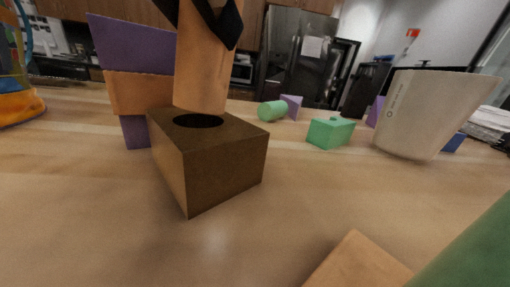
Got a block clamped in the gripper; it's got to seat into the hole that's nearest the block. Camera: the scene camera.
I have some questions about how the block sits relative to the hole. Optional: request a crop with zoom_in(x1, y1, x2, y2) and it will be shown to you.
zoom_in(130, 10, 280, 160)
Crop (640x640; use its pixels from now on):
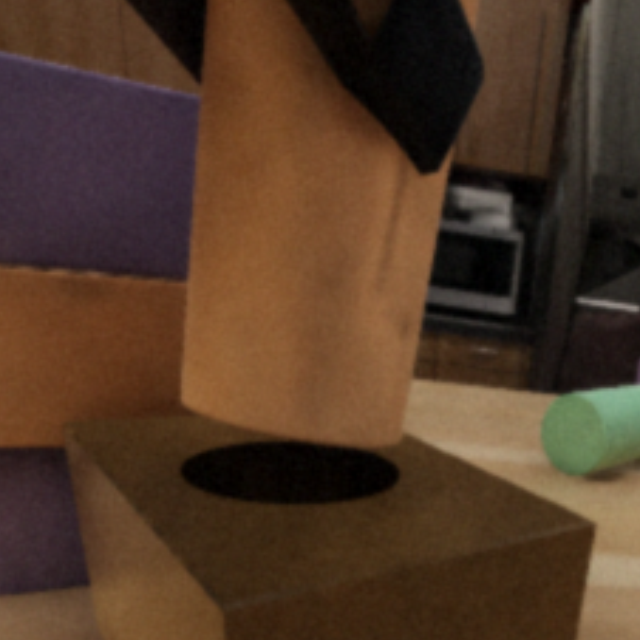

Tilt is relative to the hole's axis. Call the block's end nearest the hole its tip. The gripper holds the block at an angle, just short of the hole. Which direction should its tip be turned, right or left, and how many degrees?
Right, 8 degrees

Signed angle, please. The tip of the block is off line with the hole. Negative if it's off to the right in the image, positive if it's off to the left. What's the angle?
8°

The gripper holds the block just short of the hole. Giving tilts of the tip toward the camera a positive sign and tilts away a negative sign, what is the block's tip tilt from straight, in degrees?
+3°
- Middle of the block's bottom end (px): [297, 420]
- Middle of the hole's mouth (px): [296, 468]
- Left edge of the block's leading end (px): [181, 399]
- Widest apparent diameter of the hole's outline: 221 px
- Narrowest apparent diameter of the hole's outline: 63 px
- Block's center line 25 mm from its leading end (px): [315, 278]
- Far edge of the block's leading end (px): [295, 403]
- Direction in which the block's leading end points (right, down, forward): [-0.24, 0.92, 0.32]
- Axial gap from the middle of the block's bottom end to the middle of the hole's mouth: 9.3 mm
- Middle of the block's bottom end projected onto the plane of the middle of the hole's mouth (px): [298, 468]
